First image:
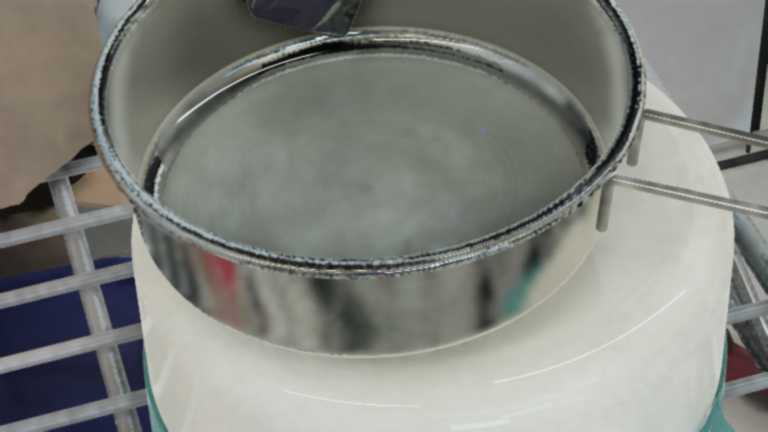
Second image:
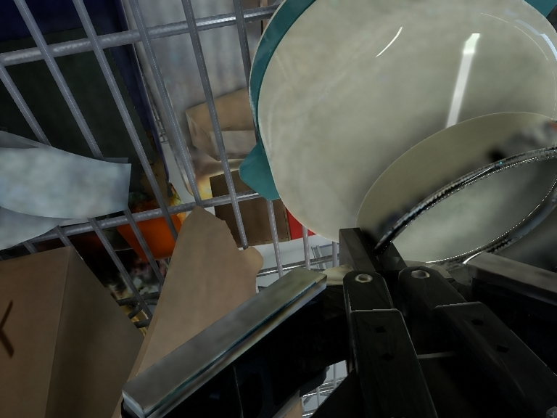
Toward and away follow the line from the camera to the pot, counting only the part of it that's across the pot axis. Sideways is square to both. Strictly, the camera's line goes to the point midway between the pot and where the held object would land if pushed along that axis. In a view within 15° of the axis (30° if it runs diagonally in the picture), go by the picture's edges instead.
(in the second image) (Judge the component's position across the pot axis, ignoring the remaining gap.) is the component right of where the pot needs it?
yes

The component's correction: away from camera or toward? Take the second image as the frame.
Toward the camera.
